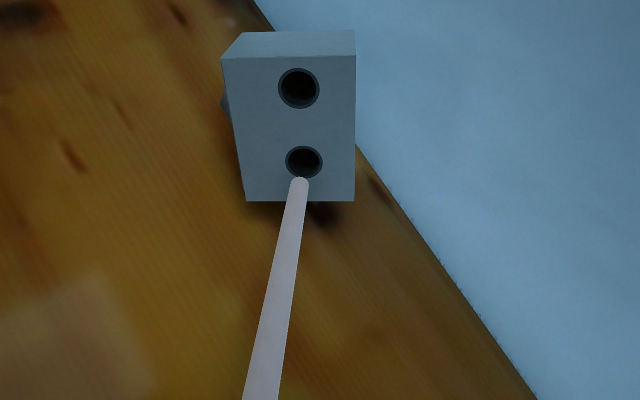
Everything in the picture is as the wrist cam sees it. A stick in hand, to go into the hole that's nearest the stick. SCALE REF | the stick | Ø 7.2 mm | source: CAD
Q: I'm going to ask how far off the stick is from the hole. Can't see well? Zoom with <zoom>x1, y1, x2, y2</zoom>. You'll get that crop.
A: <zoom>250, 140, 350, 240</zoom>
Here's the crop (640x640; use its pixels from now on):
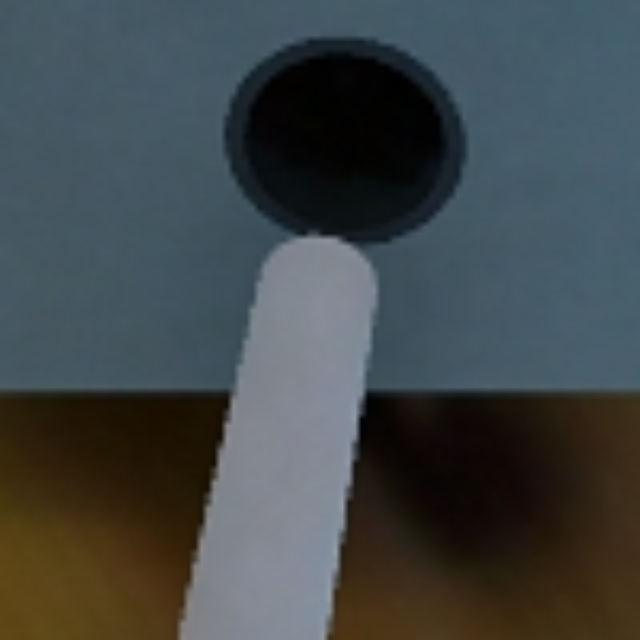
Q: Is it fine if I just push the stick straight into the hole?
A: No. Swing the stick's back end 3.6 deg away from the camera, pivoting on its leading end. Shift the stick 2.1 mm towards the camera. Then slide it straight in.
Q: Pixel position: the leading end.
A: (319, 283)
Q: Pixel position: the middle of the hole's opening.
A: (345, 144)
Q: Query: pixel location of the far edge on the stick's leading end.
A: (310, 333)
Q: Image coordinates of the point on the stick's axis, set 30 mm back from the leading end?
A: (265, 570)
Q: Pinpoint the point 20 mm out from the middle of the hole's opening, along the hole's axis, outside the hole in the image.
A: (315, 315)
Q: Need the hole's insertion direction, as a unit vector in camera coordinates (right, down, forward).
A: [0.05, -0.58, 0.81]
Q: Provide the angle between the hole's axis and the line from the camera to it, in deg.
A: 30.5 deg
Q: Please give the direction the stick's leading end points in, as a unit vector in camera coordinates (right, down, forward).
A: [0.05, -0.53, 0.85]
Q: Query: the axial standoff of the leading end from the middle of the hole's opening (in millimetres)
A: 13.4 mm
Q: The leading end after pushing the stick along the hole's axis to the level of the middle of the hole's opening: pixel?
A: (338, 171)
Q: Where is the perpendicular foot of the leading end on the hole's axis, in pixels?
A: (326, 254)
